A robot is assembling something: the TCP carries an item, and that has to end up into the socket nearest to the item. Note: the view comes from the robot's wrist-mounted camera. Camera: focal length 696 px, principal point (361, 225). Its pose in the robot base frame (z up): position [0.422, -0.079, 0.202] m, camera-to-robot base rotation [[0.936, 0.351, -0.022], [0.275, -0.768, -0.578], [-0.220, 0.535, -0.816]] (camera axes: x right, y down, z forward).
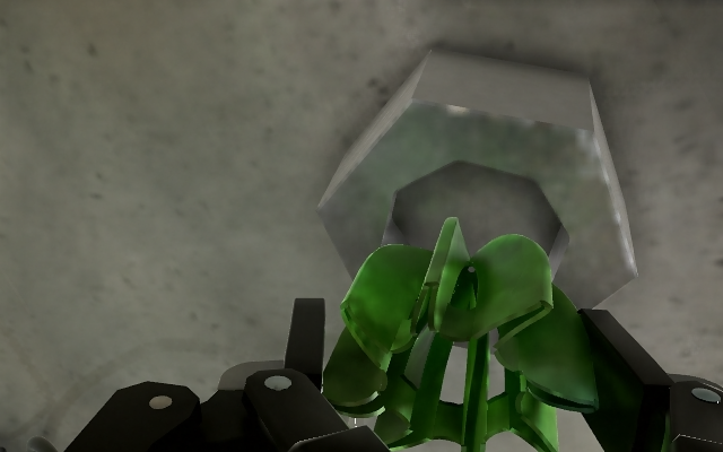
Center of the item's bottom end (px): (471, 269)
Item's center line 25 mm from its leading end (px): (461, 326)
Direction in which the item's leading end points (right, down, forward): [0.23, -0.50, 0.84]
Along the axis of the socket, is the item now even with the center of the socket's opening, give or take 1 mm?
No
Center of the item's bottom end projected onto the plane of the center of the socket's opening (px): (474, 251)
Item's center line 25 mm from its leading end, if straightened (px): (462, 330)
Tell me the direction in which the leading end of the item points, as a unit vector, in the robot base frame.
[0.02, -0.04, -1.00]
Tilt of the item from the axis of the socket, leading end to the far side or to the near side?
Far side
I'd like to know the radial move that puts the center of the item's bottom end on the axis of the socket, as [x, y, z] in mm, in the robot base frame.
[-1.6, 2.1, 0.0]
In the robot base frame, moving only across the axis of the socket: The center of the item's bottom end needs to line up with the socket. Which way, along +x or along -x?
-x
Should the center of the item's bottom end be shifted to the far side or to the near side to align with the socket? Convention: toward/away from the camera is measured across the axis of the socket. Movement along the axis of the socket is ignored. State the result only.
Near side
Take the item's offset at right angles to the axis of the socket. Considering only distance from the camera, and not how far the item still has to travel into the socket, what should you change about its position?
Move it closer to the camera
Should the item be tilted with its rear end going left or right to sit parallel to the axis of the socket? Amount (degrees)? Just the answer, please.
0°
